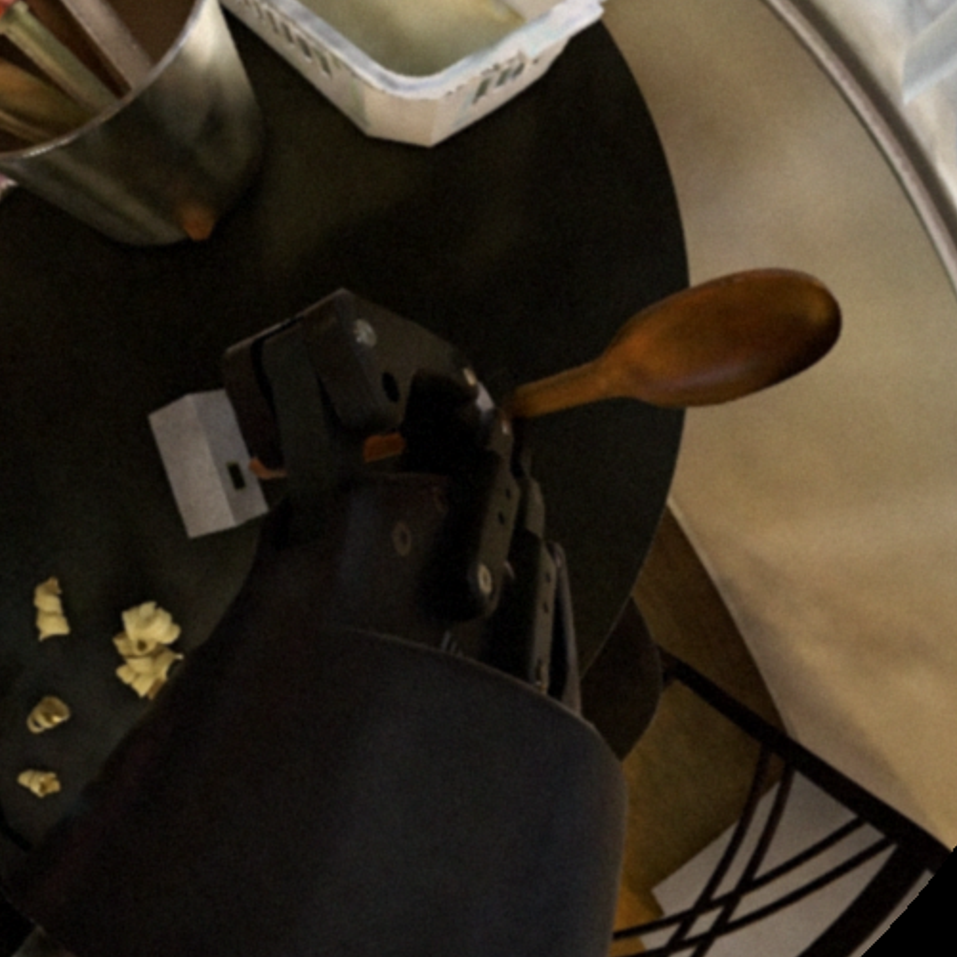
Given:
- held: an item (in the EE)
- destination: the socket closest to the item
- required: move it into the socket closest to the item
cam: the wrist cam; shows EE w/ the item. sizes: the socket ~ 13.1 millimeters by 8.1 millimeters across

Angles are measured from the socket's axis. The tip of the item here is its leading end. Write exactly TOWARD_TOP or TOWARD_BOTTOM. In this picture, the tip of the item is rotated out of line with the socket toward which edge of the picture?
TOWARD_TOP
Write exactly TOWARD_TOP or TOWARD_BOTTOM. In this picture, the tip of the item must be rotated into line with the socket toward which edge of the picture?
TOWARD_BOTTOM
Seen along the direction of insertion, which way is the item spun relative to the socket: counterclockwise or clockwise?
It's spun counterclockwise.
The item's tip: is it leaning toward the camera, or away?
away
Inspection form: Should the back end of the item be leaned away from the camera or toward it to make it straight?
The back end should be leaned 11° away from the camera.
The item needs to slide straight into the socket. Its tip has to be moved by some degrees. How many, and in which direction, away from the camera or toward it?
11 degrees, toward the camera.
